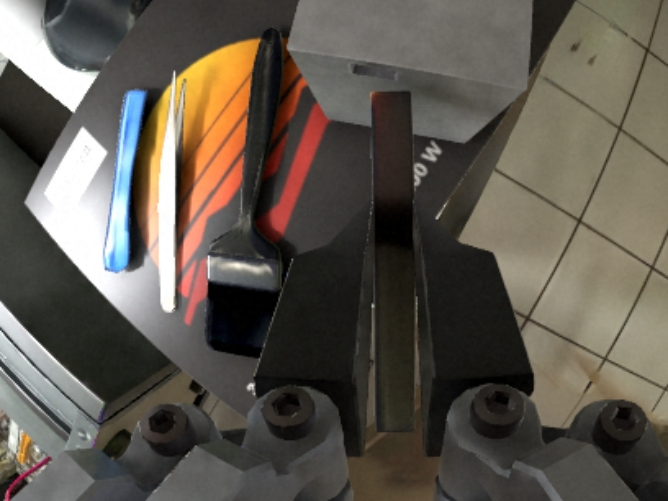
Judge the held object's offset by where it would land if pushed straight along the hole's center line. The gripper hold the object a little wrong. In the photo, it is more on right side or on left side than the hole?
Right side

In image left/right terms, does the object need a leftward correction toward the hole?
Yes

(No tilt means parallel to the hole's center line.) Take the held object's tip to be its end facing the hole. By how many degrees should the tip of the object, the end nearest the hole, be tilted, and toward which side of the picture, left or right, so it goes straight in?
11° to the right

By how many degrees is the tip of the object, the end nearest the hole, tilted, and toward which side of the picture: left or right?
11° to the left

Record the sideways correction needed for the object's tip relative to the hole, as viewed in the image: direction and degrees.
Right, 11°

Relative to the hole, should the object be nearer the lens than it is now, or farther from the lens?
Nearer

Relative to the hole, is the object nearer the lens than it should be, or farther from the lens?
Farther
